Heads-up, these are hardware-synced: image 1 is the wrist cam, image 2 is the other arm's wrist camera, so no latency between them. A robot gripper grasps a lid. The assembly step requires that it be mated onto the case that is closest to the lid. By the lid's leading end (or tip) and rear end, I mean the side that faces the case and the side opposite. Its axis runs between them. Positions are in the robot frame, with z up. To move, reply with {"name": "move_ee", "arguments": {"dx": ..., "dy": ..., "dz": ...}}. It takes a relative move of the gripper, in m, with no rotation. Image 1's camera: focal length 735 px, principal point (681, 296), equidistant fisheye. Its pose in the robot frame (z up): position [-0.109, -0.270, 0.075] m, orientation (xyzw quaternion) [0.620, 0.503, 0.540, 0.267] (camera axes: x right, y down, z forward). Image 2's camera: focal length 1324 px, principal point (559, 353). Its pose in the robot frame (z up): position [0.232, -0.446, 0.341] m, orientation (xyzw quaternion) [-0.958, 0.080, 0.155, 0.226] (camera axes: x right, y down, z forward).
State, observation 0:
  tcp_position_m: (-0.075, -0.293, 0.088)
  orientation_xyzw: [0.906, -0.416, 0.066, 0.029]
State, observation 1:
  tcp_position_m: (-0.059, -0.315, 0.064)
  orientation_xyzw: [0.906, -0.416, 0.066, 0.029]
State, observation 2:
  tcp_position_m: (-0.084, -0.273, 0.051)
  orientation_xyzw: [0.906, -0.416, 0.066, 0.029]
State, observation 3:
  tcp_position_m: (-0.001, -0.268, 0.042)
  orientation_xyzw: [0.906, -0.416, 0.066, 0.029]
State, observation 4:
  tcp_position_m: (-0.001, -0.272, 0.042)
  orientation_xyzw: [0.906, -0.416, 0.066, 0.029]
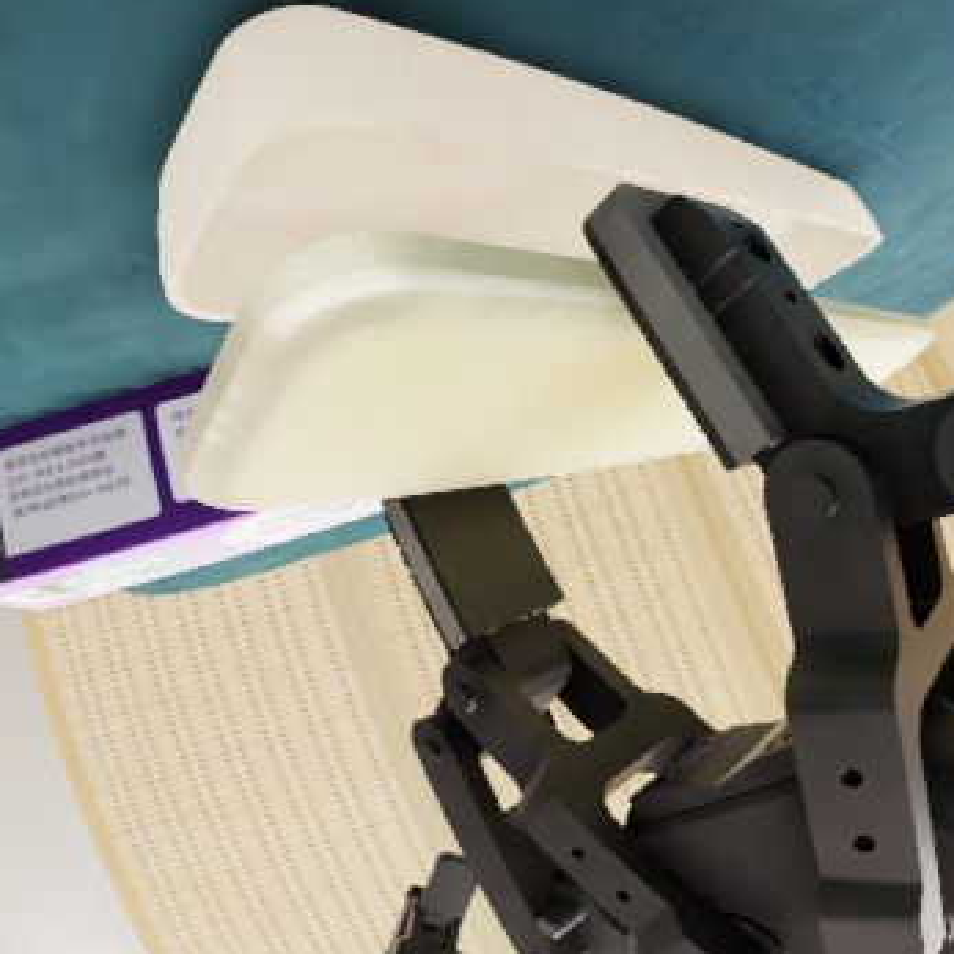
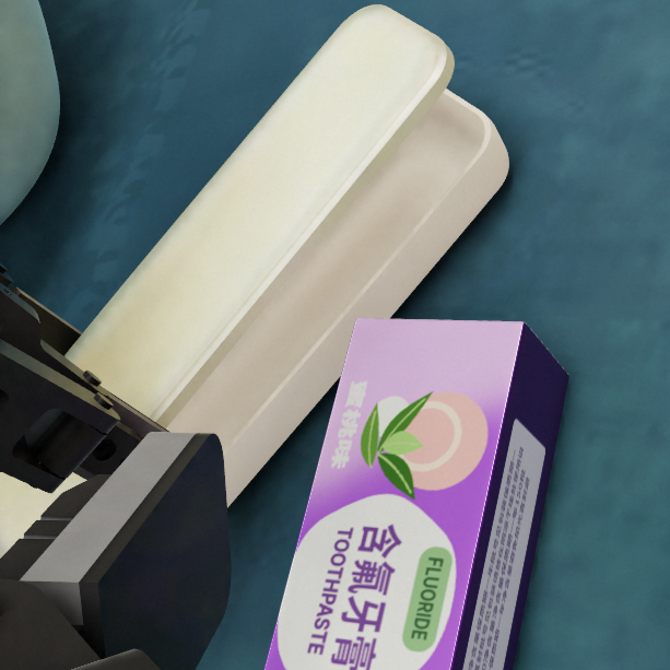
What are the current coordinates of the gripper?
(-0.001, -0.272, 0.042)
